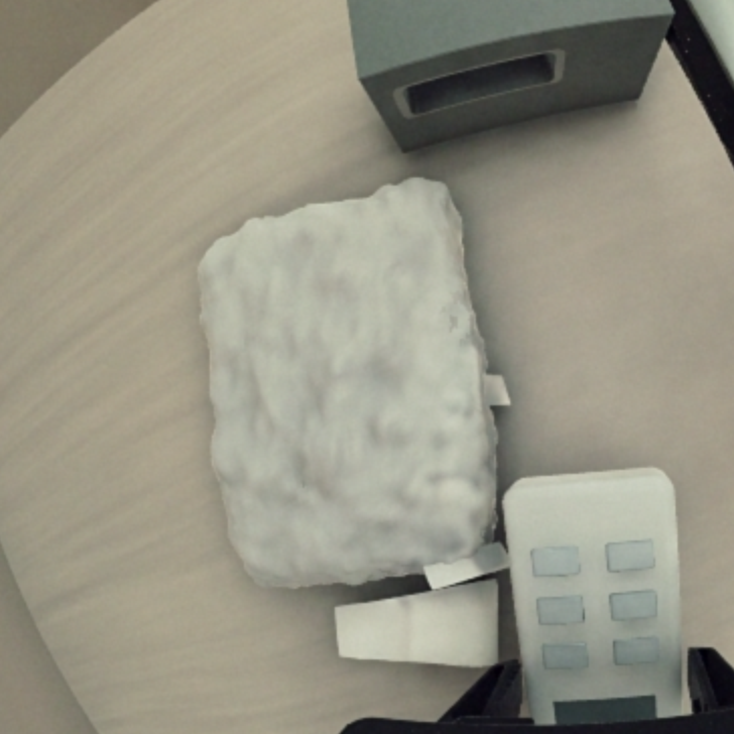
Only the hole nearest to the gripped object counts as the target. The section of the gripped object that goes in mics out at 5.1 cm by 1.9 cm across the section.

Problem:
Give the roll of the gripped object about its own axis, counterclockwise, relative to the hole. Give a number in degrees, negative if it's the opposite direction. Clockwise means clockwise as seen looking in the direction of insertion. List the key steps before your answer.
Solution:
Across its leading end, its midline runs from (511, 481) to (663, 469)
Matched to the hole, that would run from (510, 483) to (661, 467)
So it's rolled about 6° counterclockwise
=> 6
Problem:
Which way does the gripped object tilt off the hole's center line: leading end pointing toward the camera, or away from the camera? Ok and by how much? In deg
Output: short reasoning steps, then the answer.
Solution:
If it were straight, the gripped object would be seen about 103° from end-on
It's seen about 99° from end-on
Its back end leans 103 - 99 = 4° toward the camera, so its leading end points away from the camera
=> Away, 4 deg
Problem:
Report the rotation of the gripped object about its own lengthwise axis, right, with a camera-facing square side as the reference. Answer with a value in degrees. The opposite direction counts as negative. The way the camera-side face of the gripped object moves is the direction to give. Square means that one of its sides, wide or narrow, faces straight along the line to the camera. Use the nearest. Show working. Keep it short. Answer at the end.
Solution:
Across its leading end, its midline runs from (511, 481) to (663, 469)
Square to the camera, that would run from (510, 482) to (662, 468)
So it's rolled about 2° left
=> -2
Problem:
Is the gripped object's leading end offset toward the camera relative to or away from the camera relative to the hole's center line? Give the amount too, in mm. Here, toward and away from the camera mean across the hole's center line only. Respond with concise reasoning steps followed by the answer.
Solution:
Leading end at (586, 476), hole at (480, 83)
Gap along the axis ≈ 135.6 mm
Pushed straight in, it lands at (479, 73)
Its miss has a component of 9.2 px toward the camera
Scale that way ≈ 1.46 px/mm
Offset = 9.2 / 1.46 = 6.3 mm
=> Toward, 6.3 mm
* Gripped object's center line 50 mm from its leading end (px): (599, 625)
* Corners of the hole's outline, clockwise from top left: (400, 89), (556, 51), (553, 81), (412, 116)
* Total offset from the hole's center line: 6.3 mm
